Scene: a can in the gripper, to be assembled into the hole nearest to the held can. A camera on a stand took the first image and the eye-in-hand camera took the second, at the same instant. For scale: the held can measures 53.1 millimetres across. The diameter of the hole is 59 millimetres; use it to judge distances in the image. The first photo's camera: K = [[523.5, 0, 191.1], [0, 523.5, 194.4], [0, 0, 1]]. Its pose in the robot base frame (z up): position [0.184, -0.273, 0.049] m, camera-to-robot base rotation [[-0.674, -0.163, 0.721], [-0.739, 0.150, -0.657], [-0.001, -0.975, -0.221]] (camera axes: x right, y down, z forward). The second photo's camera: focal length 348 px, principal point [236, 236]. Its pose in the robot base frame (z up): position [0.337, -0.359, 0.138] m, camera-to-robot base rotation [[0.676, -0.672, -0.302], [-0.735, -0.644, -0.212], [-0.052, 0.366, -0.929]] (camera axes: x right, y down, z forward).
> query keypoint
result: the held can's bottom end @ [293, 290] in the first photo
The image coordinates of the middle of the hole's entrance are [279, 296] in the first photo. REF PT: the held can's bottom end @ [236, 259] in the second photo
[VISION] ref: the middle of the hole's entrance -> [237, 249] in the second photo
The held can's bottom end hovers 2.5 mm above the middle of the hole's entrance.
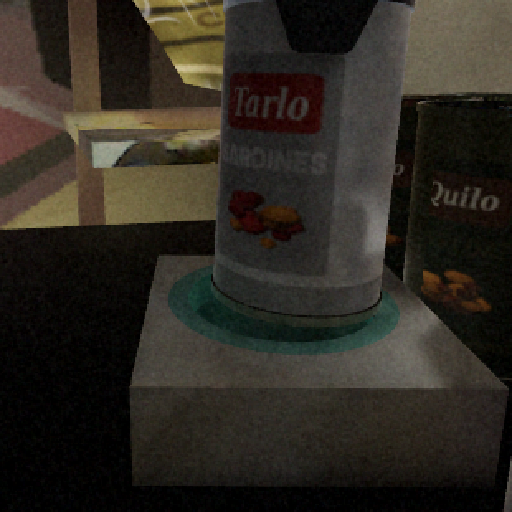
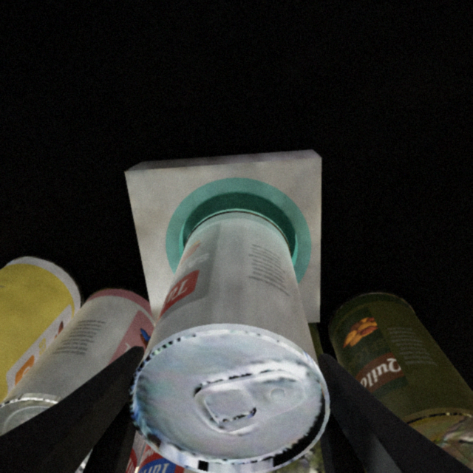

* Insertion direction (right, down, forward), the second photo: [0.05, -0.37, 0.93]
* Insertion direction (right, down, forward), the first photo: [0.00, 0.98, 0.22]
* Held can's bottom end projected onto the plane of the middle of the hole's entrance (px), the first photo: [293, 297]
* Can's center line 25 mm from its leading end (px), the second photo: [235, 286]
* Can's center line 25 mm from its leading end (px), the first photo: [299, 214]
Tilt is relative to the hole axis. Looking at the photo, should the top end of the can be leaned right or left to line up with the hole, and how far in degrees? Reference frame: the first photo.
Left, 2°
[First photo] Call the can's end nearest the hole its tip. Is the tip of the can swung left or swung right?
It's swung left.
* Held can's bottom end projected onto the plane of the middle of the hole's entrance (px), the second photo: [237, 257]
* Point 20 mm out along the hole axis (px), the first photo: [282, 237]
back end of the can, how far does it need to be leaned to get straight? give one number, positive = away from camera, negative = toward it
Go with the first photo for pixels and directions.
-2°
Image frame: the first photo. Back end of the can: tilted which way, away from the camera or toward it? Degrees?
Away from the camera, 2°
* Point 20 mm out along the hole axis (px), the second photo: [235, 267]
